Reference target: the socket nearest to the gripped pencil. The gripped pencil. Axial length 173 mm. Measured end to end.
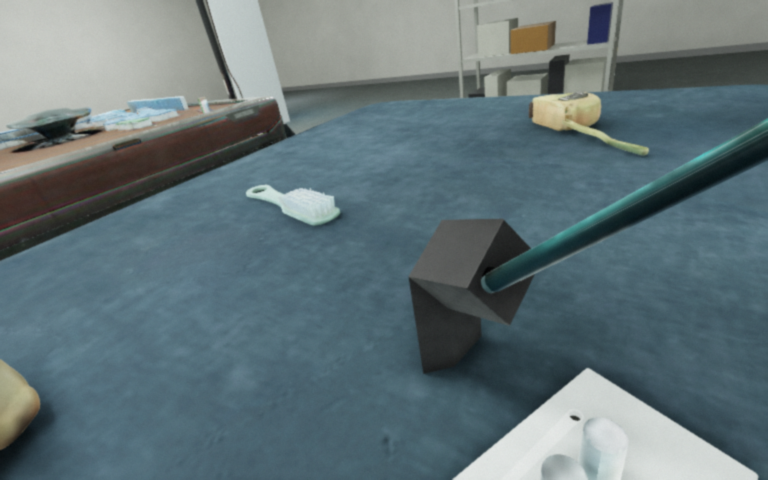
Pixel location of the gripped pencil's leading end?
(486, 285)

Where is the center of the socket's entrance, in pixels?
(490, 277)

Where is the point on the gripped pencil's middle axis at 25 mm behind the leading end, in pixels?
(543, 256)

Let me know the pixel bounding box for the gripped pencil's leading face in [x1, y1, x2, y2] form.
[479, 276, 493, 294]

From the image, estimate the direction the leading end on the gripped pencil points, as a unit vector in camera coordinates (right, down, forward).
[-0.49, 0.45, 0.75]

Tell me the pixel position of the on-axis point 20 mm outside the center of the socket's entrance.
(536, 284)

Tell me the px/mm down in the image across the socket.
2.7

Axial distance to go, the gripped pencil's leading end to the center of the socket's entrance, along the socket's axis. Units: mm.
2.3 mm

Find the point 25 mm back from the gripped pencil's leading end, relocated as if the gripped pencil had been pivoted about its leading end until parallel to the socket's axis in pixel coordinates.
(547, 296)

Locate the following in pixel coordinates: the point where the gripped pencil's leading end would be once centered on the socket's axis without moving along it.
(495, 277)

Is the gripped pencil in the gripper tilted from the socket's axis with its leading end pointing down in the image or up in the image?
Down

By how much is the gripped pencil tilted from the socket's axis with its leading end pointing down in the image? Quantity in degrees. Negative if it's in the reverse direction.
28

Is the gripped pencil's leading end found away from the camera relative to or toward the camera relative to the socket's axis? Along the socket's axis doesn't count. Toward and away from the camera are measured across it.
Toward

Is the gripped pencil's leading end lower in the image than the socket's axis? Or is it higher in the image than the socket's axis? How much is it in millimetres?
3.1 mm lower

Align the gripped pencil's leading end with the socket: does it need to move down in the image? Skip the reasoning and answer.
No
